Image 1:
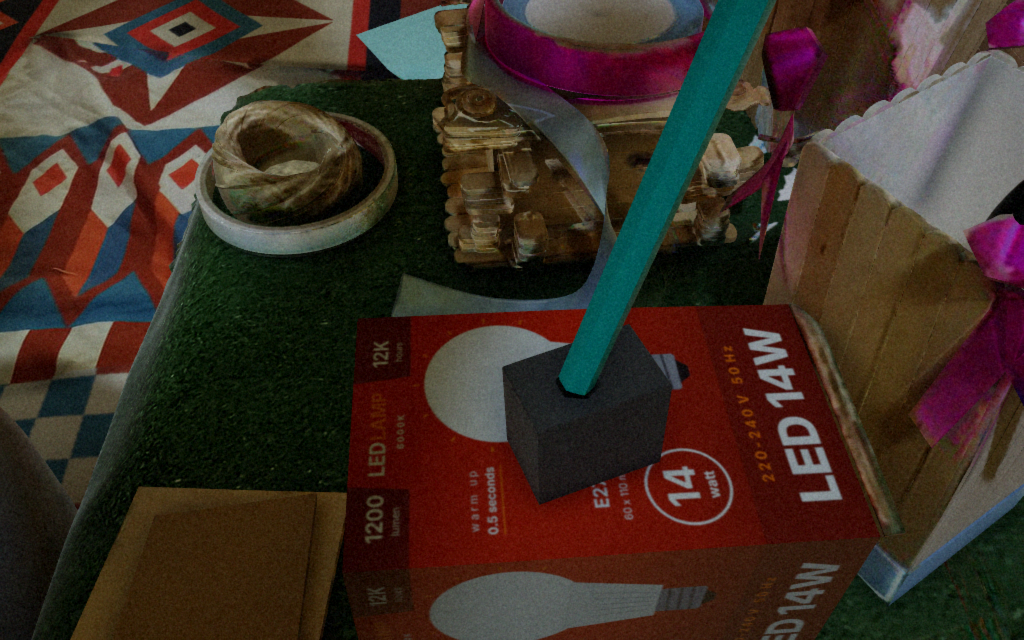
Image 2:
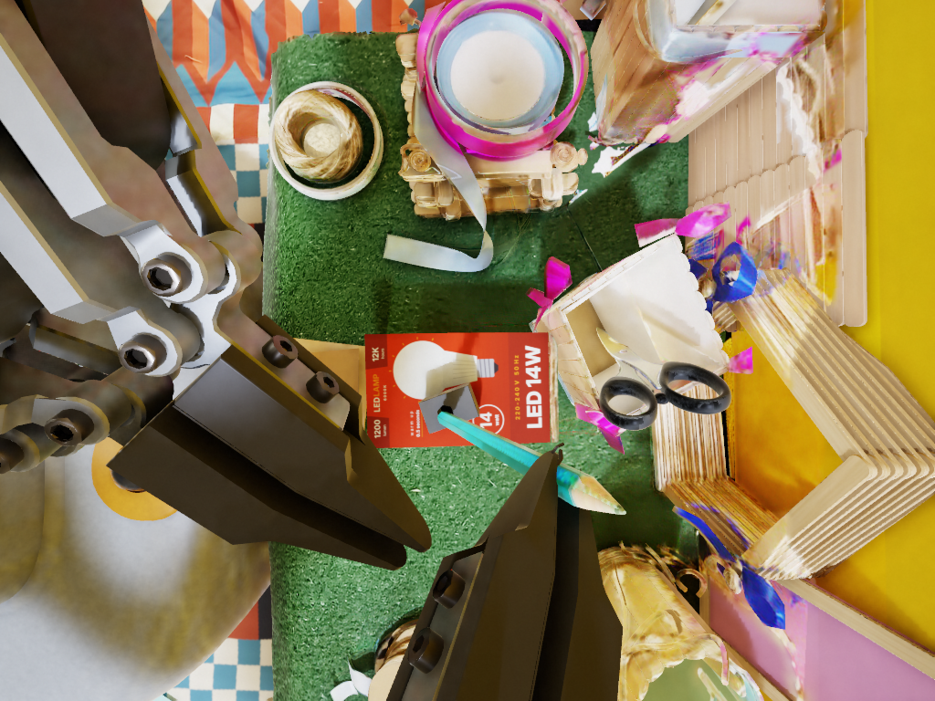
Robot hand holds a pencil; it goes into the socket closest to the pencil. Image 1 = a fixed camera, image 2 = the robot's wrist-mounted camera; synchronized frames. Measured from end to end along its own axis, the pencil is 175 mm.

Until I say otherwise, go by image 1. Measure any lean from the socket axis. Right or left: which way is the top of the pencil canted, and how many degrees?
Right, 15.8 degrees
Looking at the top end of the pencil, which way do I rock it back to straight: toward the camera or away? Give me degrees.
Toward the camera, 4.6°
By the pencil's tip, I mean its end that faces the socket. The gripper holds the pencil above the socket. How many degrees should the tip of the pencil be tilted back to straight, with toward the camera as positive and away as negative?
-4.6°
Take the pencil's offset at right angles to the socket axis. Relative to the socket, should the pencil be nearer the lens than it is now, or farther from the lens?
Farther
